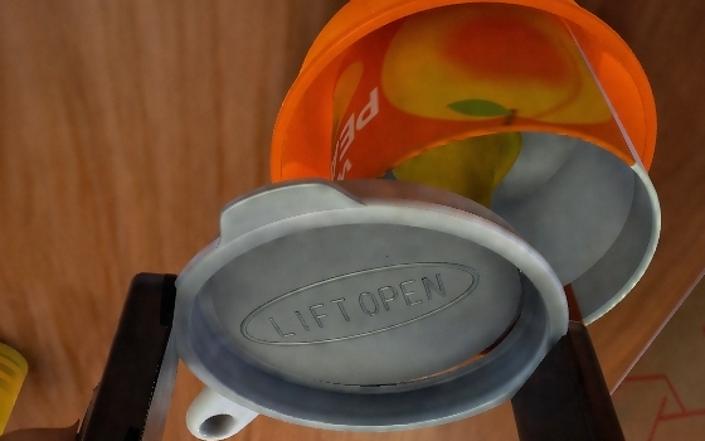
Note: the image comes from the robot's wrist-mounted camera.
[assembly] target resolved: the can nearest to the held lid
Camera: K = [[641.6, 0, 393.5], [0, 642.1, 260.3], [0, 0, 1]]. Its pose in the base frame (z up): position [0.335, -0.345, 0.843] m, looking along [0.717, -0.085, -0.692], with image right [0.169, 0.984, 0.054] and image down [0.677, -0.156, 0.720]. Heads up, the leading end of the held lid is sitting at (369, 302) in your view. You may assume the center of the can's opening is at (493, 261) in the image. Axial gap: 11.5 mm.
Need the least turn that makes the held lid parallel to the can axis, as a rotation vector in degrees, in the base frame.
[-2, -3, 0]
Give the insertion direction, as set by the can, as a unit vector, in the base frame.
[0.00, 0.00, -1.00]
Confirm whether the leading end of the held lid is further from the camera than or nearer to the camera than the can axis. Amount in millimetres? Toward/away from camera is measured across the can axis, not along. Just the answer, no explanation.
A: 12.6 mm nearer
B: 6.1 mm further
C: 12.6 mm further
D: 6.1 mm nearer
D
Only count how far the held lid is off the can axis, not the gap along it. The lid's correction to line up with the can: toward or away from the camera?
Away
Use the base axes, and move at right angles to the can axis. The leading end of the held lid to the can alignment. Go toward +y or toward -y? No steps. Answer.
+y
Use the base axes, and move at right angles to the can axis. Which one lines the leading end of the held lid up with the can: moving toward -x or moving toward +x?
+x
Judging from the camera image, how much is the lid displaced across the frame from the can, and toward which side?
23.9 mm toward the left
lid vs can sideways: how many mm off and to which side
23.9 mm, left
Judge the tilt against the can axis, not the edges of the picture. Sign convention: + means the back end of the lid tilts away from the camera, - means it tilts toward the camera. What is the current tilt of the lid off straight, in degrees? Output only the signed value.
+3.4
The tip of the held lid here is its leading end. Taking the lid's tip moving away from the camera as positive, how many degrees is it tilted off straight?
-3.4°
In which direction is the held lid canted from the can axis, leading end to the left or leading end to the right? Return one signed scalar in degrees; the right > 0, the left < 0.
1.4
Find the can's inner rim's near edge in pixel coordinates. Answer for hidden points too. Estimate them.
(489, 129)
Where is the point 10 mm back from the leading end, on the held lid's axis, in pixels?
(370, 349)
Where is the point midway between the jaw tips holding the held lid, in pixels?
(366, 303)
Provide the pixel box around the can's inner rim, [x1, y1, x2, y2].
[335, 131, 655, 354]
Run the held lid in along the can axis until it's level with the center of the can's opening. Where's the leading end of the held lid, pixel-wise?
(367, 256)
